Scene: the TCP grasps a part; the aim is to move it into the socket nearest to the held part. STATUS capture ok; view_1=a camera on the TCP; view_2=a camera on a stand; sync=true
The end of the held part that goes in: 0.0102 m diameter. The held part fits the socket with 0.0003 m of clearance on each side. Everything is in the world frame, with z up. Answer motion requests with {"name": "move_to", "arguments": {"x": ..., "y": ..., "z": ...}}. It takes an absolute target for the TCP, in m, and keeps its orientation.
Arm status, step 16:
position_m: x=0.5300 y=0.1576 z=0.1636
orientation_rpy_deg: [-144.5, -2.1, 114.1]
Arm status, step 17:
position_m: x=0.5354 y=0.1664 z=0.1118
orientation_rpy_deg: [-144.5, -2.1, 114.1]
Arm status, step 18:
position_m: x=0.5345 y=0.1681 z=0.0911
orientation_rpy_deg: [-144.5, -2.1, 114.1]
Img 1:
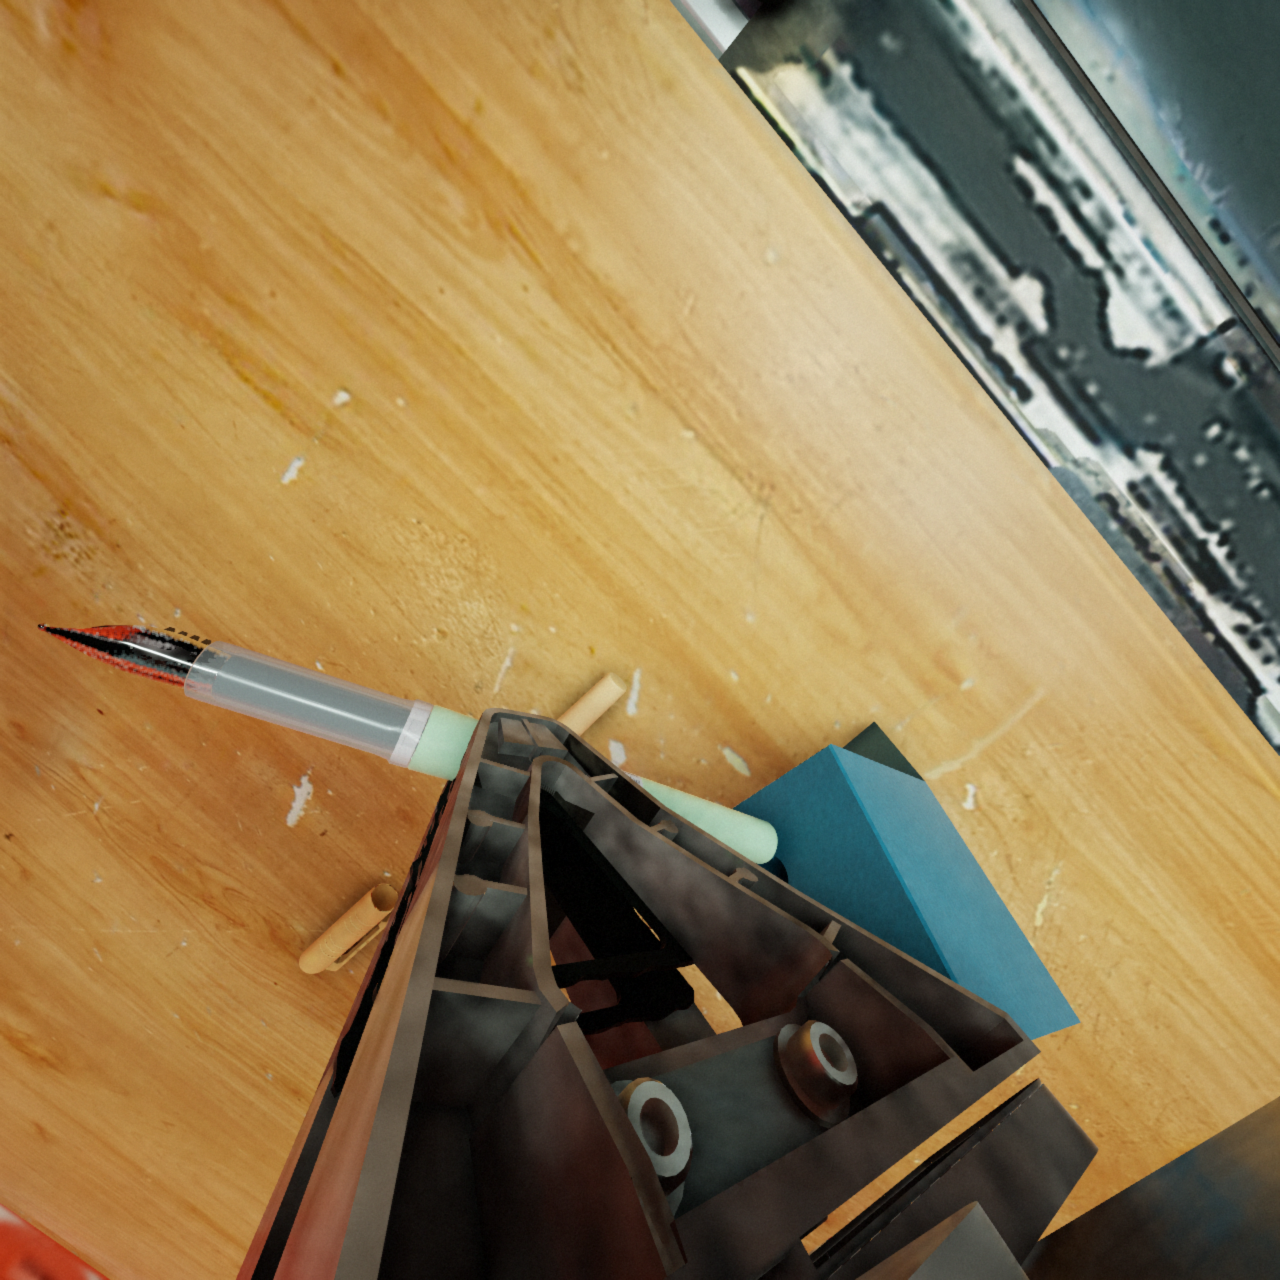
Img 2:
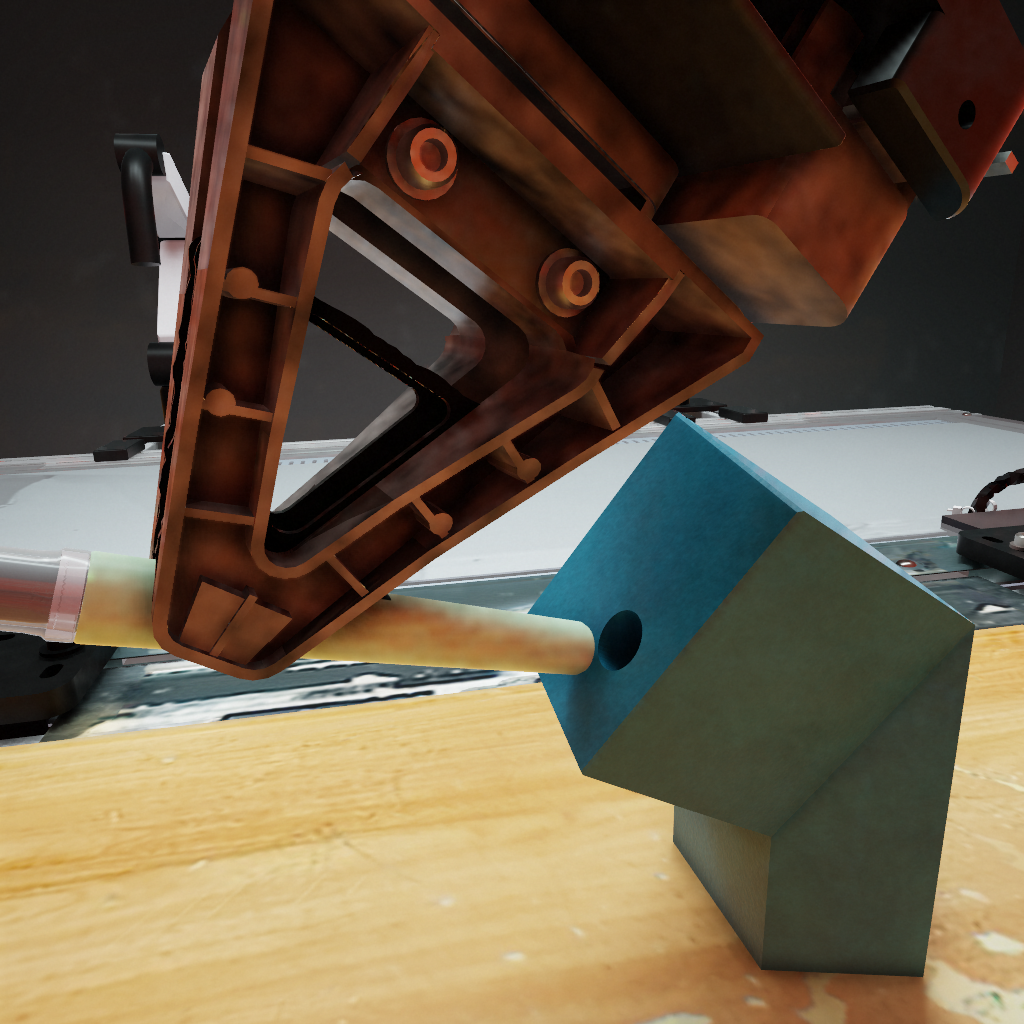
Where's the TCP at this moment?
x=0.5345 y=0.1681 z=0.0911
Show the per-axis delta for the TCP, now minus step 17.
x=-0.0009 y=0.0017 z=-0.0207
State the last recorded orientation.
[-144.5, -2.1, 114.1]
